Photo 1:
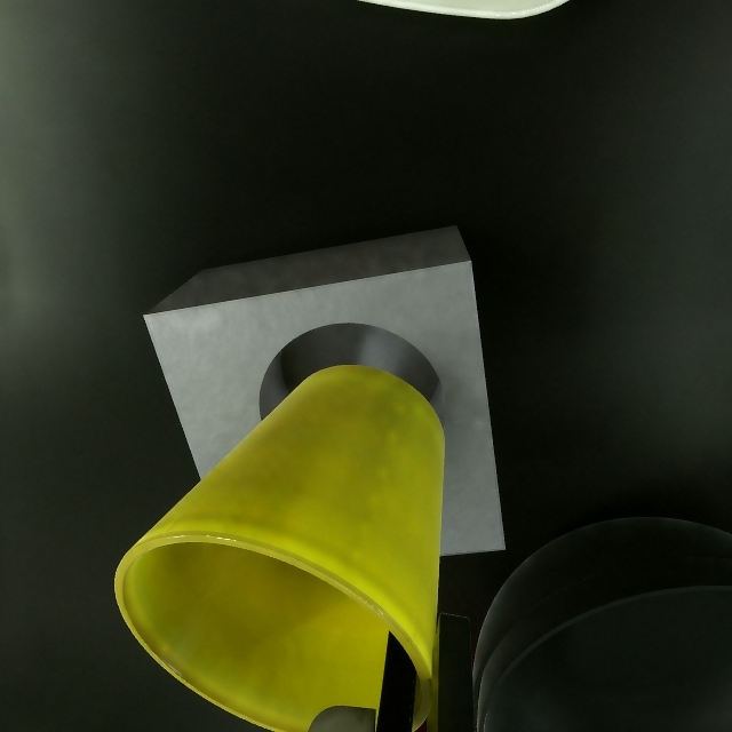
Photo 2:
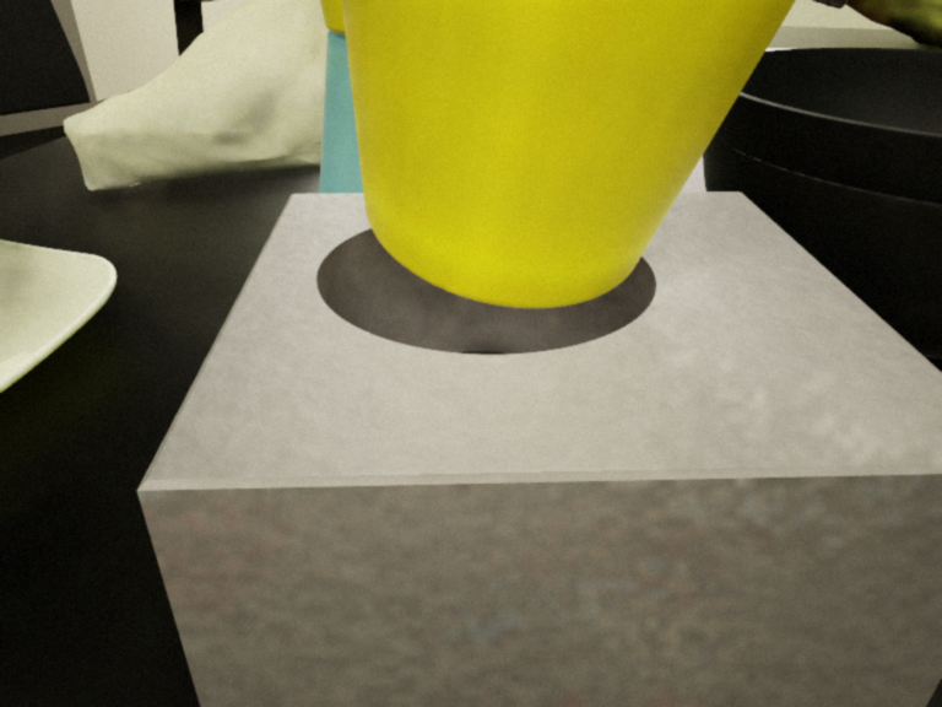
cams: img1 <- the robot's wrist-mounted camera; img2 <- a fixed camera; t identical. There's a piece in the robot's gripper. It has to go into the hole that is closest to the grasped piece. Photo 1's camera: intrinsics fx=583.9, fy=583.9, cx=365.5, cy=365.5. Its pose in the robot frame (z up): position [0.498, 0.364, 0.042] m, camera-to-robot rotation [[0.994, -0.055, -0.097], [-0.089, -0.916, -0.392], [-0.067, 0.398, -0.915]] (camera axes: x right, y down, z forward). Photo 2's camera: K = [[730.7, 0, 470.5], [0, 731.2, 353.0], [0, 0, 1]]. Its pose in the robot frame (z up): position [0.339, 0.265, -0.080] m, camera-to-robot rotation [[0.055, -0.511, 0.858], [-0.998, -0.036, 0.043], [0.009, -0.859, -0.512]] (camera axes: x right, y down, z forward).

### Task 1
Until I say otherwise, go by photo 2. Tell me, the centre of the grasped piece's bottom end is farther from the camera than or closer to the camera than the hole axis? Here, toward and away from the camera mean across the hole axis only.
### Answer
farther
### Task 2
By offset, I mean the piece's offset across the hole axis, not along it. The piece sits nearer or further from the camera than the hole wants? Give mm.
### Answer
Further, 5.4 mm.
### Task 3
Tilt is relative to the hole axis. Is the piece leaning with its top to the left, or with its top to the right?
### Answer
Top to the right
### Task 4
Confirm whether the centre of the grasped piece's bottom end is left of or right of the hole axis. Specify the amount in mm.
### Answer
right, 3.3 mm
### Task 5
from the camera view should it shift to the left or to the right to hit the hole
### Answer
to the left
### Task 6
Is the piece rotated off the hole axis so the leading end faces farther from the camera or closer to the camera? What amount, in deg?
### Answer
farther, 13.8 degrees
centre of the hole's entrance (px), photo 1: [351, 411]
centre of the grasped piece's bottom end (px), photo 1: [366, 429]
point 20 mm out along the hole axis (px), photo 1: [345, 440]
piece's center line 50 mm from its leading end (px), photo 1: [314, 543]
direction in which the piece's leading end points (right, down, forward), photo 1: [0.28, -0.54, 0.79]
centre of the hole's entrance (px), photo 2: [485, 268]
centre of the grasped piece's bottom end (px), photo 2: [503, 220]
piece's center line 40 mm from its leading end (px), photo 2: [549, 14]
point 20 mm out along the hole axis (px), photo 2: [488, 169]
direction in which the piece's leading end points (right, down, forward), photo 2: [-0.15, 0.70, 0.70]
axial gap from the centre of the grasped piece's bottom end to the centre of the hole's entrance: 8.1 mm
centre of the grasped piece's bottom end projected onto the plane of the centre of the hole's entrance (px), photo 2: [502, 258]
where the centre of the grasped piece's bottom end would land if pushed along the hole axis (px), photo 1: [367, 418]
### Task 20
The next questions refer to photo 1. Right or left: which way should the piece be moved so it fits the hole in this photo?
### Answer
left
